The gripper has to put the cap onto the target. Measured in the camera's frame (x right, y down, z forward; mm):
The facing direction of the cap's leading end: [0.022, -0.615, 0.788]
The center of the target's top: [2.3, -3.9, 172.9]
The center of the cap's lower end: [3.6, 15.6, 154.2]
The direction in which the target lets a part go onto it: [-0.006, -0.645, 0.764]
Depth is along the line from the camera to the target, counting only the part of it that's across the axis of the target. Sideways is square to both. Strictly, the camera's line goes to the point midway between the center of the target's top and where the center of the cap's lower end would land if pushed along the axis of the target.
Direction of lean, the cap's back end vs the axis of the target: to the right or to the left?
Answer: left

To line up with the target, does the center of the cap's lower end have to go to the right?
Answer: no

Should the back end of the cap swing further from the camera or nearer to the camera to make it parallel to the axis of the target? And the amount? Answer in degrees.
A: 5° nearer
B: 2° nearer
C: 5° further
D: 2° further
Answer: D

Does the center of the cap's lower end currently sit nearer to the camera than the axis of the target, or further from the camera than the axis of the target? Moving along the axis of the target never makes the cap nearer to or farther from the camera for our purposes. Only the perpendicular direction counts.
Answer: further
